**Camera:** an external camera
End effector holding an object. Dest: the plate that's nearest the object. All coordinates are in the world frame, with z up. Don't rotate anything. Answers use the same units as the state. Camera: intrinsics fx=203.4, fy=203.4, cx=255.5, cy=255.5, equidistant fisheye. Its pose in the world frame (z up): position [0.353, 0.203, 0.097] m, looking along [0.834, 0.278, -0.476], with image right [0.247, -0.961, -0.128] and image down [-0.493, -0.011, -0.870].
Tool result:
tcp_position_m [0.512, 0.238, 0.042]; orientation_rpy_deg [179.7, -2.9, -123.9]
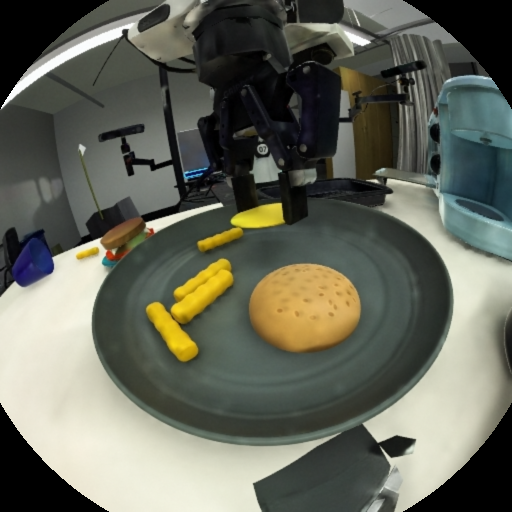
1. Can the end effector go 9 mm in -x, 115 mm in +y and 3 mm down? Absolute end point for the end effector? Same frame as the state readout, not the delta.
[0.503, 0.353, 0.039]
